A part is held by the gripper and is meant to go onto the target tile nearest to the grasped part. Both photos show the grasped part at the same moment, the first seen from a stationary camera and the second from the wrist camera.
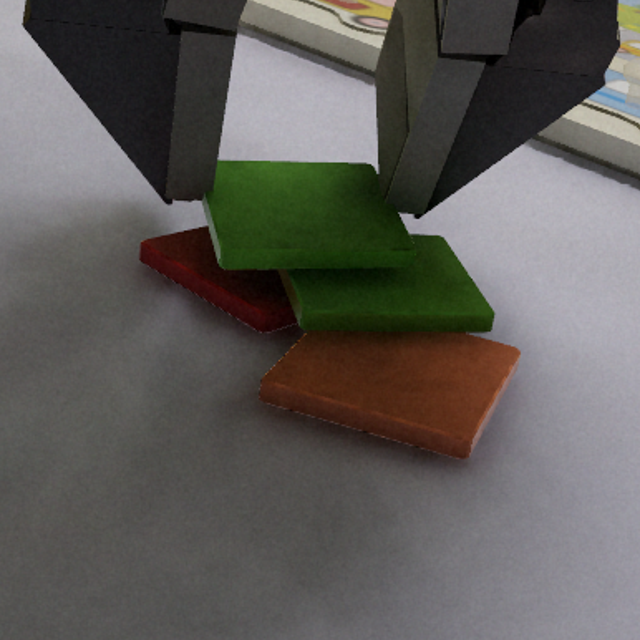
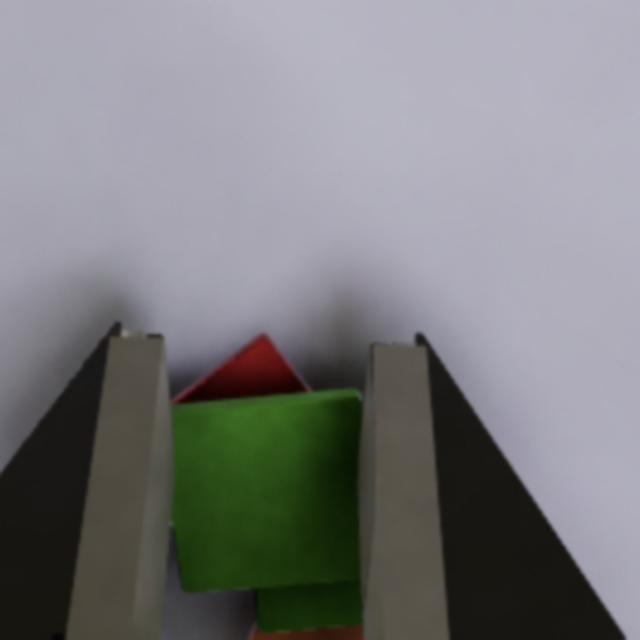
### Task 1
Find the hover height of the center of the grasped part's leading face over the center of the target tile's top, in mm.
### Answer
3 mm

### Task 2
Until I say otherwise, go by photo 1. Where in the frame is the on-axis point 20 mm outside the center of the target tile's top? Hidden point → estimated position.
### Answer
(404, 132)

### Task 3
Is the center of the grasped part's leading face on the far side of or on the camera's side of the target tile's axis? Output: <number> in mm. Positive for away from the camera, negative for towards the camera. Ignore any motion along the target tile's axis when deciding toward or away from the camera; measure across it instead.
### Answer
+6

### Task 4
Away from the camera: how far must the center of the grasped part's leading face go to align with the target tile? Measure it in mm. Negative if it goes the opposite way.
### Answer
-6

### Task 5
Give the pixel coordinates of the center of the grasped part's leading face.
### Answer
(301, 221)

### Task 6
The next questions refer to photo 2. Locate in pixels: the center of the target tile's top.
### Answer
(346, 537)

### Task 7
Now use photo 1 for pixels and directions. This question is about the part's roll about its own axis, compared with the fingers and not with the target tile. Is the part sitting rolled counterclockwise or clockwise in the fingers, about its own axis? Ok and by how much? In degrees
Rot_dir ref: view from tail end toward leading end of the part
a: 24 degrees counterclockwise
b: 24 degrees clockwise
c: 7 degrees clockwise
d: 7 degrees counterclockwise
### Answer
d

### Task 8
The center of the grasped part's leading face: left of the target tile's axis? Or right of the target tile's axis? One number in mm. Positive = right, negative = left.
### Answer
-12

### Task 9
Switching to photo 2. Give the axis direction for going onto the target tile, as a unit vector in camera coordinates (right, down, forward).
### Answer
[-0.02, -0.18, 0.98]

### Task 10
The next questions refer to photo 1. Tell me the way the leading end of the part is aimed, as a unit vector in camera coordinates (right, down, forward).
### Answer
[-0.21, 0.88, 0.42]

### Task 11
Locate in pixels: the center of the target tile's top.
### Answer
(380, 269)

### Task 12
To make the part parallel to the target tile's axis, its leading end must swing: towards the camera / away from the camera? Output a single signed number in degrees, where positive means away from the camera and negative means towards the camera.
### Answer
-6

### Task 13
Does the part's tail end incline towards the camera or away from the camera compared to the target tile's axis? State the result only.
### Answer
towards

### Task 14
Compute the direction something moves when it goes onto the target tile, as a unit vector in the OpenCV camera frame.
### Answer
[-0.21, 0.92, 0.32]

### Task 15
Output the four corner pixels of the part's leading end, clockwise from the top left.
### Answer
(194, 177), (370, 179), (415, 268), (219, 271)

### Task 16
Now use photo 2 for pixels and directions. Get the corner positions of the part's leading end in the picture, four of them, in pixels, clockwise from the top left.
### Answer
(158, 405), (359, 386), (376, 565), (184, 582)

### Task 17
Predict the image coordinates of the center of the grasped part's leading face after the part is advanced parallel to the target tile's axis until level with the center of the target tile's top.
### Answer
(269, 478)

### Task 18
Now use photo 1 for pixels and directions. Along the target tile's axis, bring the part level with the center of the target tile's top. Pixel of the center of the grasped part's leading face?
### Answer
(299, 238)

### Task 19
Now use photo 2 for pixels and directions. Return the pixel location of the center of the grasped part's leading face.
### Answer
(269, 486)
